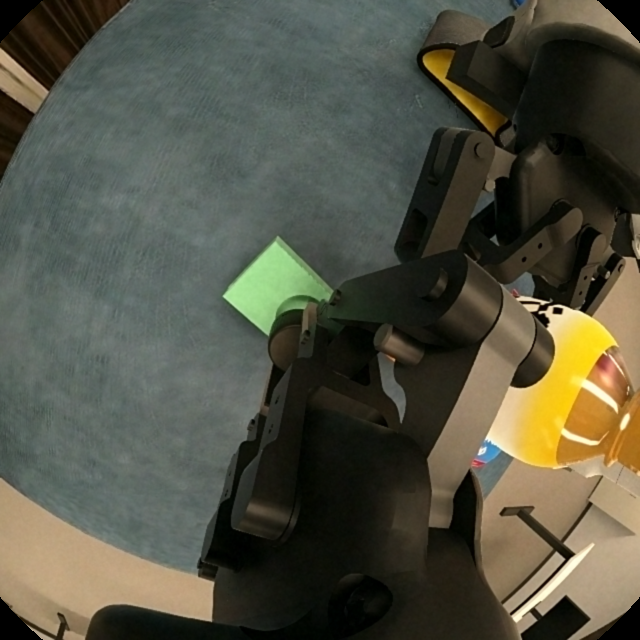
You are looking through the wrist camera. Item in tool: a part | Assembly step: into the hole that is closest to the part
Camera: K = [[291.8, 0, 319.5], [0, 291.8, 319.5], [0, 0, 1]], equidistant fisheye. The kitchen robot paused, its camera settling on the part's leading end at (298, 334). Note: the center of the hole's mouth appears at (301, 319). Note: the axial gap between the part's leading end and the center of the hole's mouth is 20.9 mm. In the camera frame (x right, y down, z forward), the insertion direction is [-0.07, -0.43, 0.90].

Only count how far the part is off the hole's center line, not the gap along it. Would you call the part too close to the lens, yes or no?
Yes
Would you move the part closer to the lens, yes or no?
No
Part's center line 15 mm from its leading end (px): (297, 349)
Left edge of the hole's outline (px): (275, 319)
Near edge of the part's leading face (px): (297, 308)
